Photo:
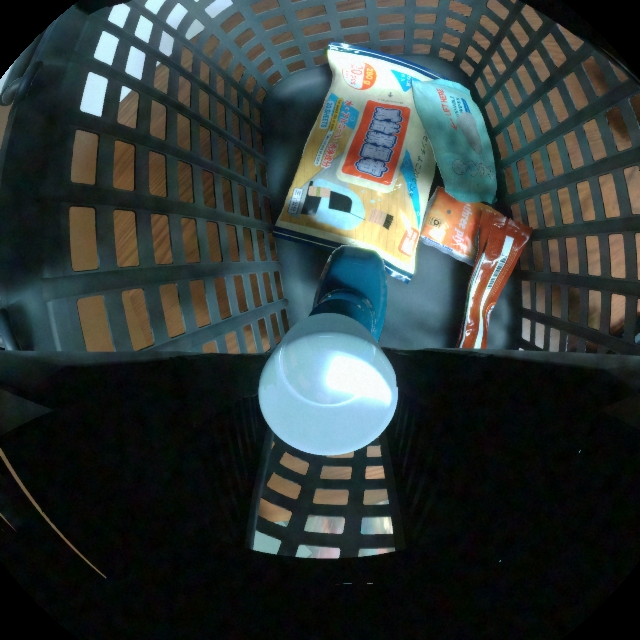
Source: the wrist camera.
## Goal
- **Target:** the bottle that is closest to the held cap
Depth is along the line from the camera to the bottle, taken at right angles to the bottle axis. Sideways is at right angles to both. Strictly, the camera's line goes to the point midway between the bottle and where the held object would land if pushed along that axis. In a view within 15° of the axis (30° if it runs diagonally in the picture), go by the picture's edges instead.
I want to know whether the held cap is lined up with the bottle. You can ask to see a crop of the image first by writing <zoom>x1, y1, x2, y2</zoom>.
<zoom>250, 270, 430, 450</zoom>
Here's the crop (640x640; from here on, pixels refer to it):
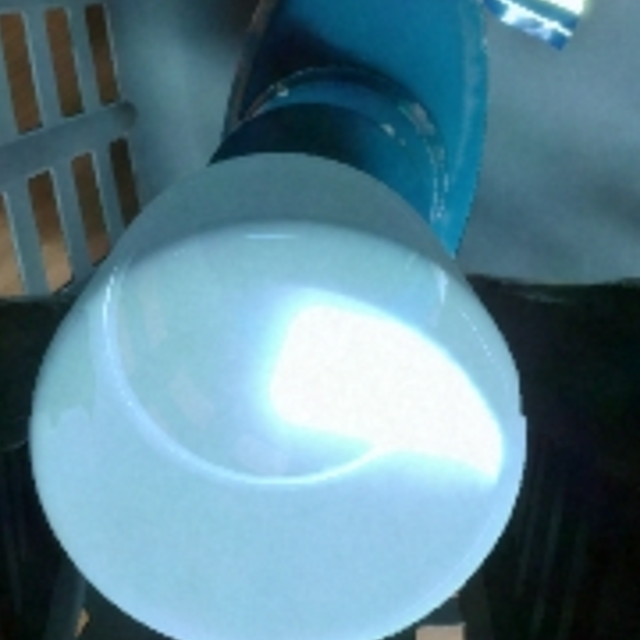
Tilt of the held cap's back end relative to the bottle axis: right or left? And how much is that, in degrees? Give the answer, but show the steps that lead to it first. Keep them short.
Leading end at (279, 331)
20 mm back along its center line: (278, 426)
If it were straight, that would be at (232, 426)
The difference has a component of 39.3 px right
At about 14.04 px/mm, that's 39.3 / 14.04 = 2.8 mm
Its back end leans asin(2.8 / 20) = 8° that way, so its leading end points left
=> 8° right
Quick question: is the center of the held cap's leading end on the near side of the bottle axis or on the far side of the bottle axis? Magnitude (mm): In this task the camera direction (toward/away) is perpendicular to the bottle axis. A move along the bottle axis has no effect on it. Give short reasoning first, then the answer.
Leading end at (279, 331), bottle at (310, 223)
Gap along the axis ≈ 19.2 mm
Pushed straight on, it lands at (308, 271)
Its miss has a component of 43.2 px to the far side
Scale that way ≈ 8.86 px/mm
Offset = 43.2 / 8.86 = 4.9 mm
=> 4.9 mm to the far side
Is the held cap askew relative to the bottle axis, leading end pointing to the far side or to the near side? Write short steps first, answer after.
Leading end at (279, 331)
20 mm back along its center line: (278, 426)
If it were straight, that would be at (232, 426)
The difference has a component of 19.6 px to the near side
At about 12.36 px/mm, that's 19.6 / 12.36 = 1.6 mm
Its back end leans asin(1.6 / 20) = 5° that way, so its leading end points to the far side
=> Far side
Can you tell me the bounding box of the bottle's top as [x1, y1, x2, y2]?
[194, 105, 429, 335]
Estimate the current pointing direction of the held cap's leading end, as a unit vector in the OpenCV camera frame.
[0.03, -0.19, 0.98]
